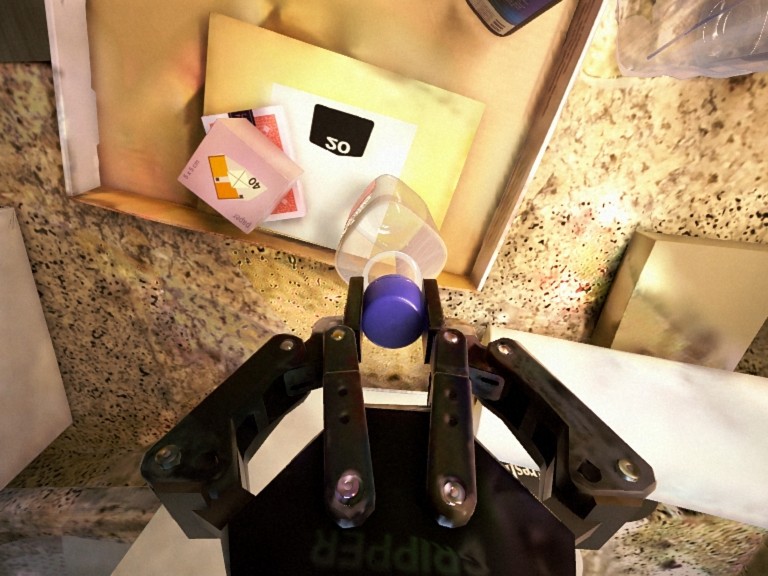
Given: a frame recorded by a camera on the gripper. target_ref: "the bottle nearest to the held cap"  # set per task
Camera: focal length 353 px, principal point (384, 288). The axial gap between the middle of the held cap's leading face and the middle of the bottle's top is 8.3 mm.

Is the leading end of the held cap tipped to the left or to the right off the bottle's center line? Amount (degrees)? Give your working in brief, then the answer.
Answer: Leading end at (392, 299)
20 mm back along its center line: (393, 322)
If it were straight, that would be at (393, 320)
The difference has a component of 0.6 px to the left
At about 2.26 px/mm, that's 0.6 / 2.26 = 0.3 mm
Its tail end leans asin(0.3 / 20) = 1° that way, so its leading end points to the right
So: right, 1°
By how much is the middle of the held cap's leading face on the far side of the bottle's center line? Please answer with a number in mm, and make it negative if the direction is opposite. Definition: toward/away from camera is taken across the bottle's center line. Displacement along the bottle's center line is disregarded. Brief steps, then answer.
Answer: Leading end at (392, 299), bottle at (391, 293)
Gap along the axis ≈ 8.3 mm
Pushed straight on, it lands at (392, 292)
Its miss has a component of 1.5 px nearer to the camera
Scale that way ≈ 1.74 px/mm
Offset = 1.5 / 1.74 = 0.9 mm
So: -0.9
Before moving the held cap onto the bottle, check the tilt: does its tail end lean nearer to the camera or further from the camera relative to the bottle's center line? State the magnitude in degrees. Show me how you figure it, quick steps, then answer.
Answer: If it were straight, the held cap would be seen about 28° from end-on
It's seen about 31° from end-on
Its tail end leans 31 - 28 = 3° further from the camera, so its leading end points nearer to the camera
So: further, 3°
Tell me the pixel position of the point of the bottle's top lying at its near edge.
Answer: (391, 272)
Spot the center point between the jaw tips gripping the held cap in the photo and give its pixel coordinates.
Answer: (393, 292)
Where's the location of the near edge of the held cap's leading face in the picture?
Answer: (391, 273)
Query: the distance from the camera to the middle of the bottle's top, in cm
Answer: 18.2 cm
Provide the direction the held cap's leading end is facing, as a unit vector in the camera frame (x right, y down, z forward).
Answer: [0.01, -0.49, 0.87]
